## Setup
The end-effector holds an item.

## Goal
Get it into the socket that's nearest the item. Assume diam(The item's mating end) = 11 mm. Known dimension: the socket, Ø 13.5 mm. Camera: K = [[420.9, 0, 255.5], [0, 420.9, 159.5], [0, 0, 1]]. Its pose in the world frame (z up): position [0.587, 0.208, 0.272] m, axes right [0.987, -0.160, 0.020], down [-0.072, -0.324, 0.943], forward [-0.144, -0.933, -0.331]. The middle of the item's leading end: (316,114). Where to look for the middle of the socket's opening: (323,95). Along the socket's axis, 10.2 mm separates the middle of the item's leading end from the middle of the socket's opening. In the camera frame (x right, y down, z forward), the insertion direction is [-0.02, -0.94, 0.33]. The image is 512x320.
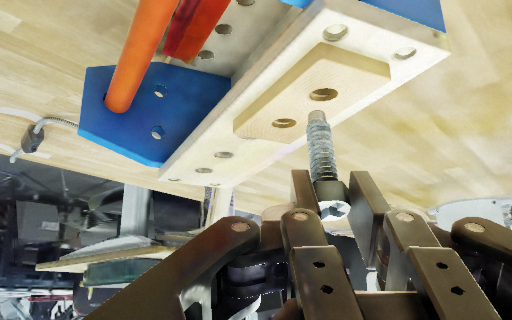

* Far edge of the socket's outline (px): (324,101)
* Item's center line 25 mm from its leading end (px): (322,158)
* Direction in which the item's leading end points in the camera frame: [-0.02, -0.83, 0.56]
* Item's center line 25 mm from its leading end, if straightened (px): (320,165)
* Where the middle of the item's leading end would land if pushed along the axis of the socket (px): (314,95)
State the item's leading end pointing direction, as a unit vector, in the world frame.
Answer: [-0.04, -0.25, -0.97]
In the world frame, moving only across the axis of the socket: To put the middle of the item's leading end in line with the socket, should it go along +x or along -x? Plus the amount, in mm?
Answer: 4.2 mm +x
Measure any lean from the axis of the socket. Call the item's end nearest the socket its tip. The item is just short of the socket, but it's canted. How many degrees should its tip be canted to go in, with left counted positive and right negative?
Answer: -3°
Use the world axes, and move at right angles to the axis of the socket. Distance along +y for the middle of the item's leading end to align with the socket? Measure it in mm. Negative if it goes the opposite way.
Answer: -0.4
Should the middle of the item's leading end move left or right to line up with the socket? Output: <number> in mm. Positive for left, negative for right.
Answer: -4.2
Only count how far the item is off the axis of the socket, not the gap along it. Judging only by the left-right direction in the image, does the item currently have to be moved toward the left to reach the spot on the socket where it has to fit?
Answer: No
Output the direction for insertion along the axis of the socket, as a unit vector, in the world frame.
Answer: [0.00, 0.00, -1.00]
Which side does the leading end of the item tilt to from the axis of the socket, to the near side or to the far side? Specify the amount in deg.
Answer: 15° to the far side
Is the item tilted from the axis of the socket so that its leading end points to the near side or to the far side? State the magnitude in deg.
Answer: 15° to the far side
